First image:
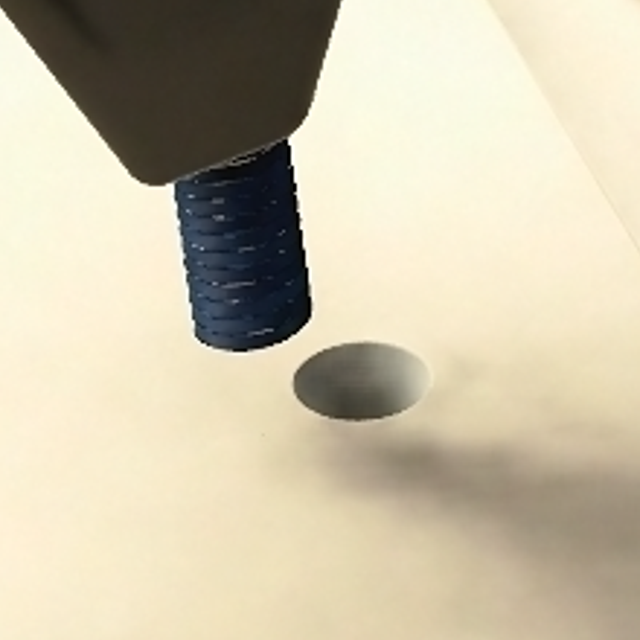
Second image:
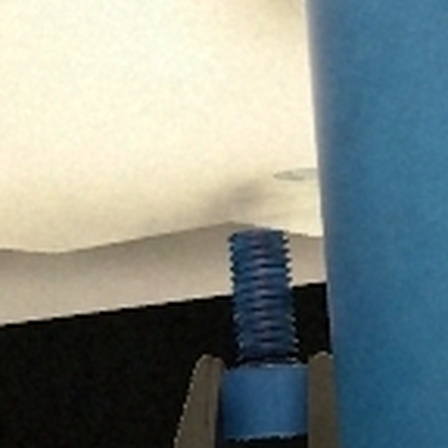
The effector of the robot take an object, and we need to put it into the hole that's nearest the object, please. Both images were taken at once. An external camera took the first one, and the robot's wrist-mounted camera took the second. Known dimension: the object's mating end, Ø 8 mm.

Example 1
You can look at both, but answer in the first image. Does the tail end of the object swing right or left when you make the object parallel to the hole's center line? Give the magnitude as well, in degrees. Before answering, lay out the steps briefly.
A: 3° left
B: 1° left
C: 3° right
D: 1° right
Leading end at (253, 320)
10 mm back along its center line: (235, 192)
If it were straight, that would be at (244, 194)
The difference has a component of 9.0 px left
At about 15.25 px/mm, that's 9.0 / 15.25 = 0.6 mm
Its tail end leans asin(0.6 / 10) = 3° that way, so its leading end points right
So: C

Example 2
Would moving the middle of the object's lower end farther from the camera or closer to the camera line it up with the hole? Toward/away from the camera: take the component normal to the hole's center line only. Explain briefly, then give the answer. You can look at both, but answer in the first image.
The first image: leading end at (253, 320), hole at (362, 379)
The second image: leading end at (258, 236), hole at (305, 175)
Let g be the gap along the axis, d the offset away from the first image's camera, and s the offset to the right in the first image
s ≈ -7.0 mm
In the first image it looks 4.4 mm out along the axis: 0.82 g + 0.57 d = 4.4
In the second image it looks -6.9 mm across the axis (right is positive): 0.96 d + 0.28 s = -6.9
Solving: g = 8.9 mm, d = -5.1 mm
So: farther

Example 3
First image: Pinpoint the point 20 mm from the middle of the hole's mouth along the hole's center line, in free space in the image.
(346, 130)

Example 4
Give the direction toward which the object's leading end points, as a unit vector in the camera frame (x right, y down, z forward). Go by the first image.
[0.13, 0.83, 0.54]

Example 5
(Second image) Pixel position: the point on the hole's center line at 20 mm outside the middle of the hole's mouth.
(317, 320)

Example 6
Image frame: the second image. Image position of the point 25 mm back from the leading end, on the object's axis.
(273, 435)

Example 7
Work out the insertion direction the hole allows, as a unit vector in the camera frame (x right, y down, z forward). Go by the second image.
[-0.06, -0.96, 0.26]

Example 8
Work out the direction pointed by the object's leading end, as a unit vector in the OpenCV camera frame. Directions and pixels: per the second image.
[-0.07, -0.94, 0.32]

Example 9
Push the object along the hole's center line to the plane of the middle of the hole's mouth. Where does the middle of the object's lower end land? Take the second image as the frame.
(254, 171)

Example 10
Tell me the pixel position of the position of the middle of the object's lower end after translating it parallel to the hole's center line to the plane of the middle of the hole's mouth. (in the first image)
(261, 429)
